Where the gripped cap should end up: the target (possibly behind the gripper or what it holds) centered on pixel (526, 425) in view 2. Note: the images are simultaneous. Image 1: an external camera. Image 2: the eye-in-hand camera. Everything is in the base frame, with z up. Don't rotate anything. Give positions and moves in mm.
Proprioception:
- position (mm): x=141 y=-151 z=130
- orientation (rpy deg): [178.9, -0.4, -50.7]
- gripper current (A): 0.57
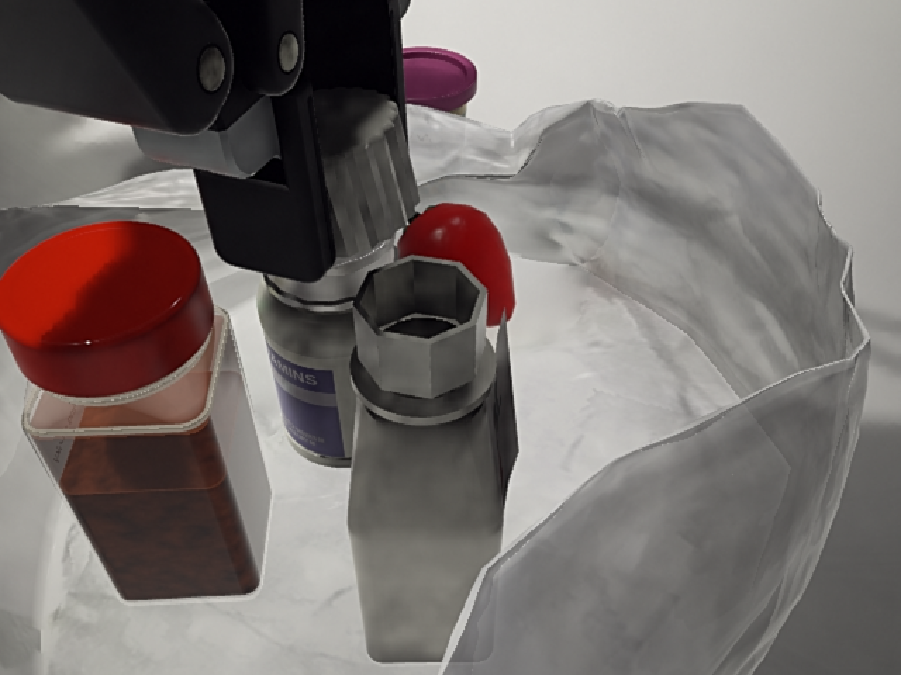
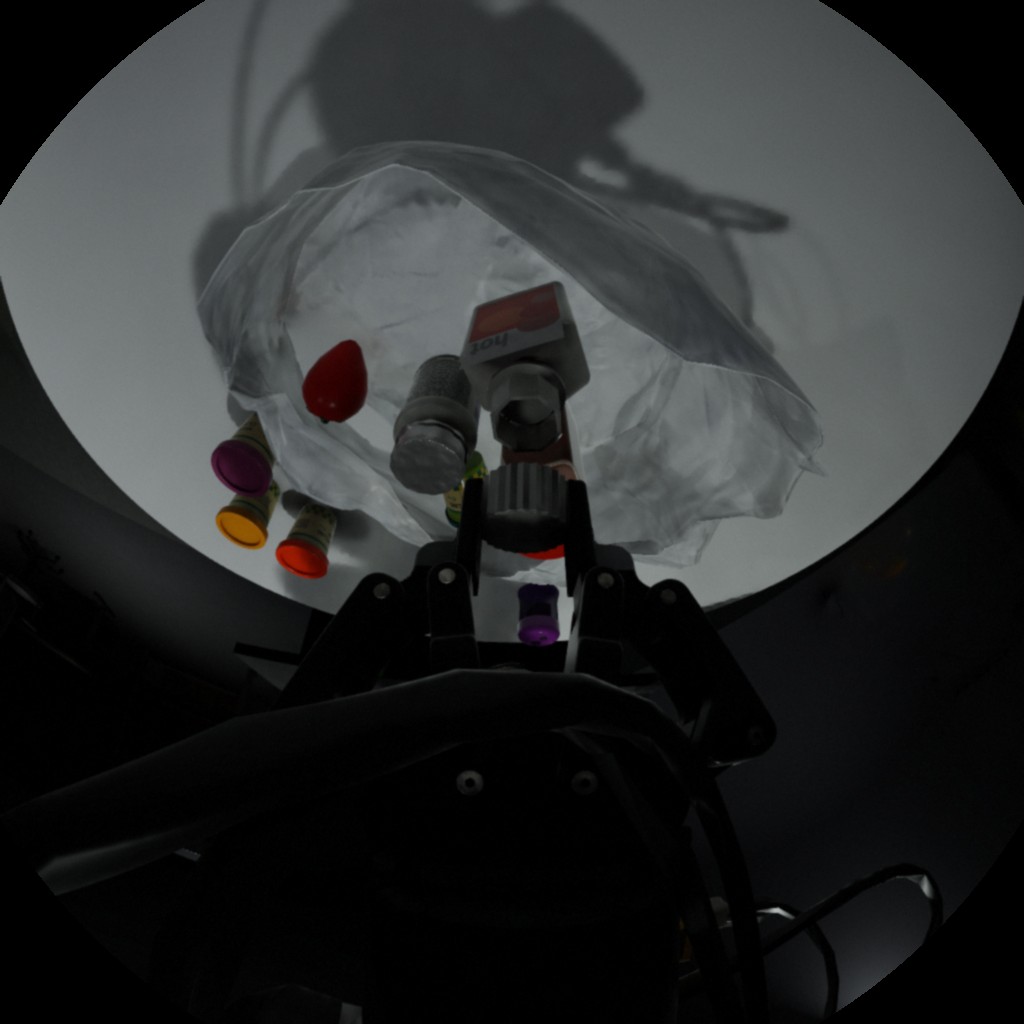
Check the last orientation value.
[178.9, -0.4, -50.7]
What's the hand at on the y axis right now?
-151 mm
